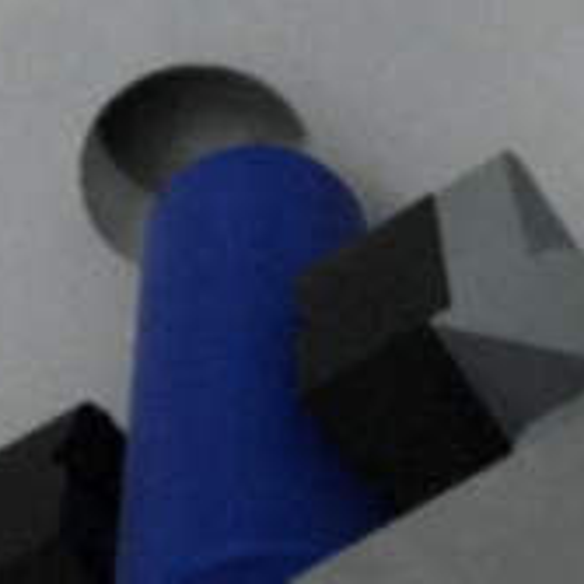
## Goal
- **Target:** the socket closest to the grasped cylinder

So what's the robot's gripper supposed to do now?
Shift the grasped cylinder 4.2 mm left and 2.4 mm to the near side. Then slide it straight in.
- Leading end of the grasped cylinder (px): (256, 247)
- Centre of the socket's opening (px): (198, 176)
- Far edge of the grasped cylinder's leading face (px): (253, 349)
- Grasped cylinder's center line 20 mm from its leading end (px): (259, 391)
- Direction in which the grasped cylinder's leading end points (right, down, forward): [-0.02, -0.27, 0.96]
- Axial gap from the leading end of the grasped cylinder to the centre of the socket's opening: 6.3 mm
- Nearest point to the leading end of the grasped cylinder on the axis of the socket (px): (196, 213)
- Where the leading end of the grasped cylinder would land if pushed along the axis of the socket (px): (255, 208)
